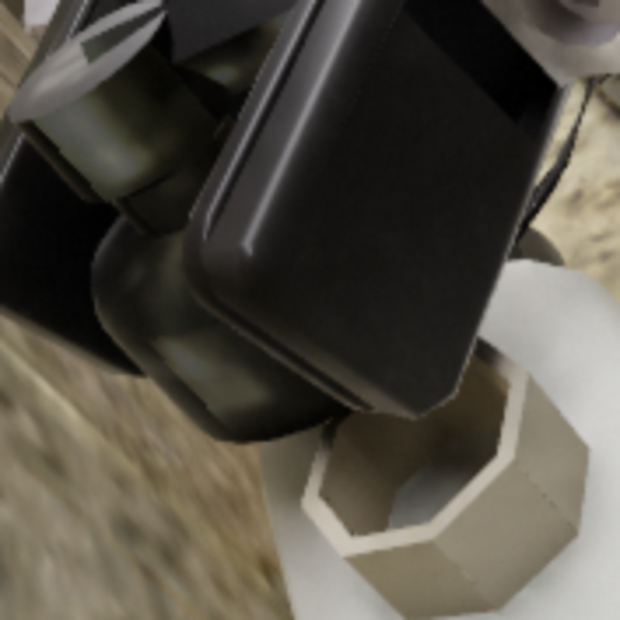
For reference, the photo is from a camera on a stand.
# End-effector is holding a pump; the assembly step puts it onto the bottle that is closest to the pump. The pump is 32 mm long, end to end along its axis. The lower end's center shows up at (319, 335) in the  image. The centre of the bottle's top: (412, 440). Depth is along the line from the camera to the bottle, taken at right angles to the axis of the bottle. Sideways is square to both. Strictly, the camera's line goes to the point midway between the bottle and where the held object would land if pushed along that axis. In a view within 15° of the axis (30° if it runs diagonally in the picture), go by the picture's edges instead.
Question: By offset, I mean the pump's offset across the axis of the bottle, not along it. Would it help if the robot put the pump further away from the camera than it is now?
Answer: No
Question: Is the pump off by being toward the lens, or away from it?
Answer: Away from the lens, 14.7 mm.
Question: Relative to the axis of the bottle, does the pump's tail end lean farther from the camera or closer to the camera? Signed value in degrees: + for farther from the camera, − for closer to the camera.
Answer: 0
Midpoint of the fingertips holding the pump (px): (184, 342)
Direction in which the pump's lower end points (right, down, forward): [0.56, 0.71, 0.43]
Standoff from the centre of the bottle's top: 3.0 mm
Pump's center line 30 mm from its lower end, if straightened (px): (81, 69)
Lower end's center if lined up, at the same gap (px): (389, 415)
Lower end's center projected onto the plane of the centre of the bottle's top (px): (340, 358)
